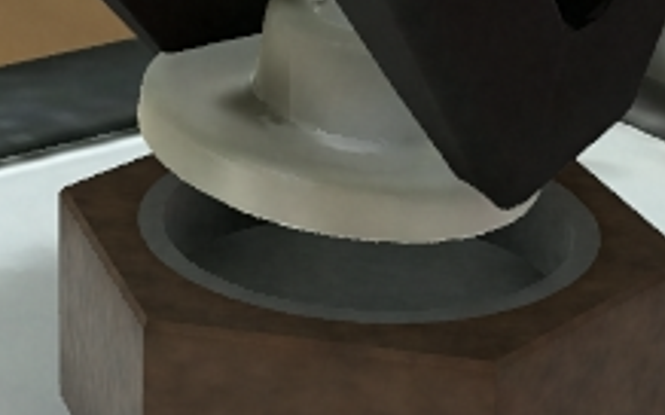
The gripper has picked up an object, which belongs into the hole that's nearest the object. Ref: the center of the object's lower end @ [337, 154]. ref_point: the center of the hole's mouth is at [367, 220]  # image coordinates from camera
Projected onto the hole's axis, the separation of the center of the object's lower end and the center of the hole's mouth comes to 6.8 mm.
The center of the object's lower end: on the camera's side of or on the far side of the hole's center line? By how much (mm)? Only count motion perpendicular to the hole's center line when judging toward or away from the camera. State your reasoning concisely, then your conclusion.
Lower end at [337, 154], hole at [367, 220]
Gap along the axis ≈ 6.8 mm
Pushed straight in, it lands at [333, 239]
Its miss has a component of 20.8 px towards the camera
Scale that way ≈ 5.44 px/mm
Offset = 20.8 / 5.44 = 3.8 mm
=> 3.8 mm to the camera's side
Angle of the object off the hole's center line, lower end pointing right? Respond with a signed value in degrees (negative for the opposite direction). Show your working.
Lower end at [337, 154]
10 mm back along its center line: [362, 28]
If it were straight, that would be at [343, 25]
The difference has a component of 18.7 px right
At about 14.01 px/mm, that's 18.7 / 14.01 = 1.3 mm
Its upper end leans asin(1.3 / 10) = 7° that way, so its lower end points left
=> -7
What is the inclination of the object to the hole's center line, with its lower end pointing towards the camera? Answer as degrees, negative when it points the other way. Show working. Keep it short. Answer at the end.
If it were straight, the object would be seen about 68° from end-on
It's seen about 66° from end-on
Its upper end leans 68 - 66 = 2° towards the camera, so its lower end points away from the camera
=> -2
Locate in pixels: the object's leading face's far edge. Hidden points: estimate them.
[343, 78]
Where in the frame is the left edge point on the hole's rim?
[163, 209]
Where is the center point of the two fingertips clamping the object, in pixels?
[396, 96]
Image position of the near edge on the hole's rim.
[363, 310]
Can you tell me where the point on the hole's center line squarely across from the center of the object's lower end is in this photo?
[371, 136]
